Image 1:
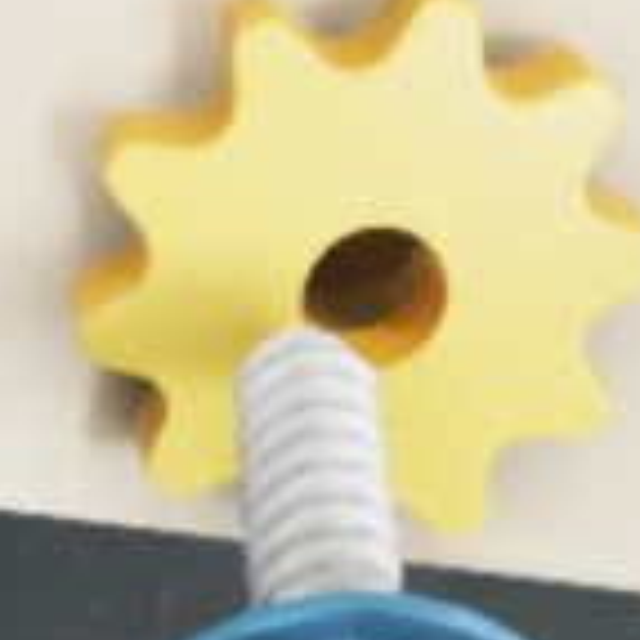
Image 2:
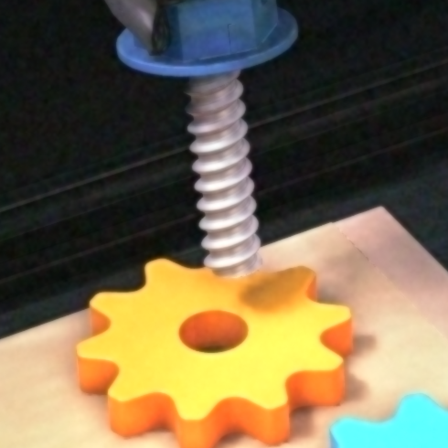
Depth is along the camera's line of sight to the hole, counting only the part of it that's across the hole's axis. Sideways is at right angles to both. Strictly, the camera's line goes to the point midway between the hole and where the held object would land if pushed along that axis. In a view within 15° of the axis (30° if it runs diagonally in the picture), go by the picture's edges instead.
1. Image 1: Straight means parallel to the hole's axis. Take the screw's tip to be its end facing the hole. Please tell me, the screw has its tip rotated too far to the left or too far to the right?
Too far to the right.
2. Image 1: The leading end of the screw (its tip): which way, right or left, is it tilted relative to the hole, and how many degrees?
Right, 9°
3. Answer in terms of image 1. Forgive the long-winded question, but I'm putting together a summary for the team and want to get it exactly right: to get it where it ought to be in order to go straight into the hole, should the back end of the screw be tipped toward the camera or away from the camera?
Toward
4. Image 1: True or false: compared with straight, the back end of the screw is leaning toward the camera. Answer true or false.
false
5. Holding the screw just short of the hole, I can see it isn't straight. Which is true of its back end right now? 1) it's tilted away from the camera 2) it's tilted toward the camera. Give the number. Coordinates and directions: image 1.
1
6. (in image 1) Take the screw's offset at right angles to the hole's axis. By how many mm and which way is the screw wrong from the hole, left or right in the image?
9 mm left
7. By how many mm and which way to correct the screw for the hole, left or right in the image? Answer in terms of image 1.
9 mm right
